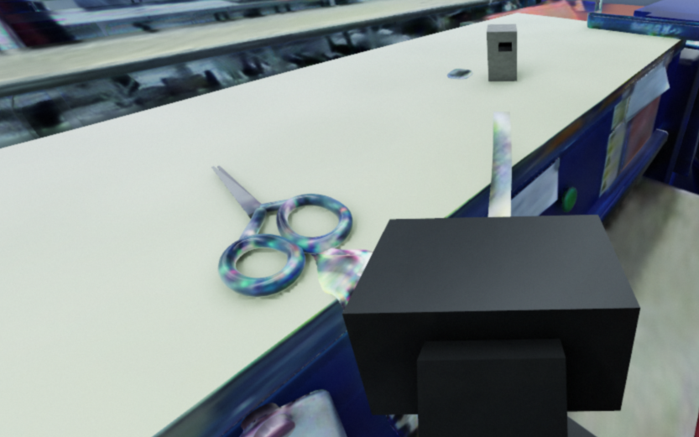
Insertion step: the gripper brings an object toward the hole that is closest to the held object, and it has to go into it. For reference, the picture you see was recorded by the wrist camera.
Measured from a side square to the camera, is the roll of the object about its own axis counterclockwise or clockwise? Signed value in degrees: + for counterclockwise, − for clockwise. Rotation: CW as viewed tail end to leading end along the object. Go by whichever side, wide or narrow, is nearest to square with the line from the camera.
-6

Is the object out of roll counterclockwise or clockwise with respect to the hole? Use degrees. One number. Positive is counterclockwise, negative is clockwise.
-6

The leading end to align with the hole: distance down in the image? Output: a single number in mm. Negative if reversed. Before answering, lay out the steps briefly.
Leading end at (501, 114), hole at (505, 46)
Gap along the axis ≈ 220.9 mm
Pushed straight in, it lands at (501, 50)
Its miss has a component of 3.2 px down in the image
Scale that way ≈ 0.68 px/mm
Offset = 3.2 / 0.68 = 4.7 mm
=> -4.7

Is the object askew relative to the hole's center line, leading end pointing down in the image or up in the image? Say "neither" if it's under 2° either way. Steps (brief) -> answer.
Leading end at (501, 114)
50 mm back along its center line: (502, 154)
If it were straight, that would be at (501, 142)
The difference has a component of 13.6 px down in the image
At about 1.07 px/mm, that's 13.6 / 1.07 = 12.7 mm
Its tail end leans asin(12.7 / 50) = 15° that way, so its leading end points up in the image
=> up

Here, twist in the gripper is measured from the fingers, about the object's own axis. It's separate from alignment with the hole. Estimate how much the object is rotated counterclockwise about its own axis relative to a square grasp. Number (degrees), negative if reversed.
-6

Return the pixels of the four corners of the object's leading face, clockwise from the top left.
(493, 110), (510, 111), (509, 118), (492, 117)

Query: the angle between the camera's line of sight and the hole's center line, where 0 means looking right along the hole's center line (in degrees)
14

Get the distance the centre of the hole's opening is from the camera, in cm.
51.3 cm
